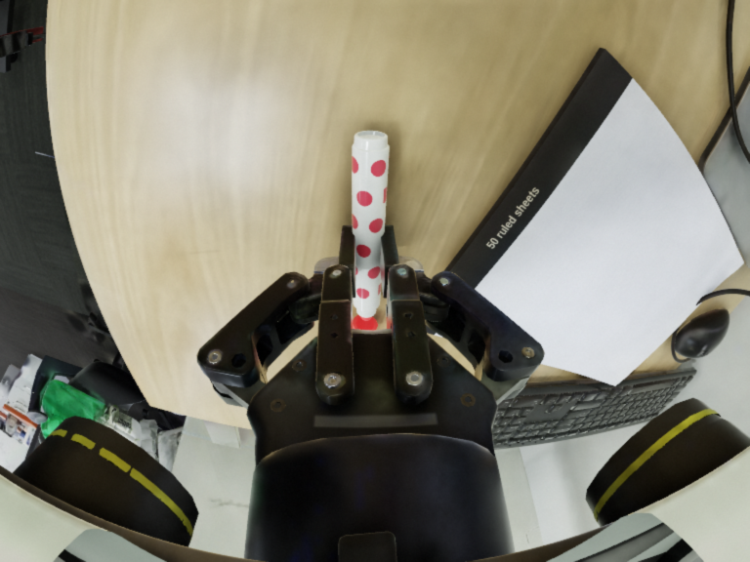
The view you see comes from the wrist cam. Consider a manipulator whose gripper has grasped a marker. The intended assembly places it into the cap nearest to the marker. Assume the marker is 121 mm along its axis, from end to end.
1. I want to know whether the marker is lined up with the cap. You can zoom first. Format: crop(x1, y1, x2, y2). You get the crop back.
crop(320, 270, 420, 370)
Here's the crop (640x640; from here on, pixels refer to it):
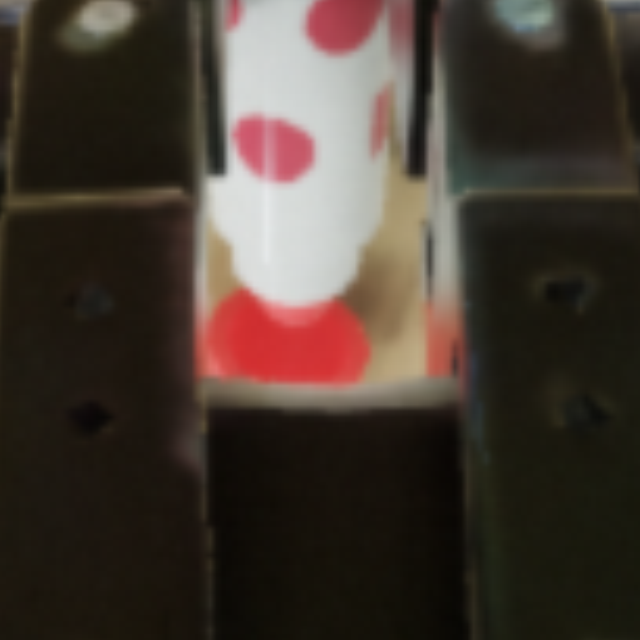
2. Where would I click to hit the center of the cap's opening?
(288, 341)
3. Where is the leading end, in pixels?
(294, 309)
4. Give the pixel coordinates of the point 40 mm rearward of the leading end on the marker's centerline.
(301, 11)
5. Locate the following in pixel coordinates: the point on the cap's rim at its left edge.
(227, 326)
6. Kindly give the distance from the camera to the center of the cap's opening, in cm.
23.0 cm
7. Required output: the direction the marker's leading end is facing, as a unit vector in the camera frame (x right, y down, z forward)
[-0.03, 0.75, 0.67]
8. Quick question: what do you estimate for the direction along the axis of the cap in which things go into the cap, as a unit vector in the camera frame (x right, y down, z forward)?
[-0.19, 0.73, 0.65]
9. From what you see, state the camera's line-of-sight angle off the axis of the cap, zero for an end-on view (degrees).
42 degrees
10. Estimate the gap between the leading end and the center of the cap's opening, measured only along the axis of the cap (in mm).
8.4 mm
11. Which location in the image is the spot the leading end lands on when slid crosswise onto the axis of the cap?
(301, 289)
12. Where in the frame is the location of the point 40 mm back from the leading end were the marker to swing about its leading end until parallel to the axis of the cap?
(368, 16)
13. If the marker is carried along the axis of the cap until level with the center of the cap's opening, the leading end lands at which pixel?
(280, 361)
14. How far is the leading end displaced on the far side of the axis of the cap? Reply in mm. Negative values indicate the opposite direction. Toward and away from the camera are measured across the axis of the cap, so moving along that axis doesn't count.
-2.9
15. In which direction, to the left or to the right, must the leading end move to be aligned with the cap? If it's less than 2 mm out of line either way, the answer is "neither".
neither
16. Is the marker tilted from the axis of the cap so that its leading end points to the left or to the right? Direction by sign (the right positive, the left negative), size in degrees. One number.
9
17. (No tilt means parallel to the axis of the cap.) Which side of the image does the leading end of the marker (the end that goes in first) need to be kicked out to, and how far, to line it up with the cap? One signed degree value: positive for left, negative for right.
9°
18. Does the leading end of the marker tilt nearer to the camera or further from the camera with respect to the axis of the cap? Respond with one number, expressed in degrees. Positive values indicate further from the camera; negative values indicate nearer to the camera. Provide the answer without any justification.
2
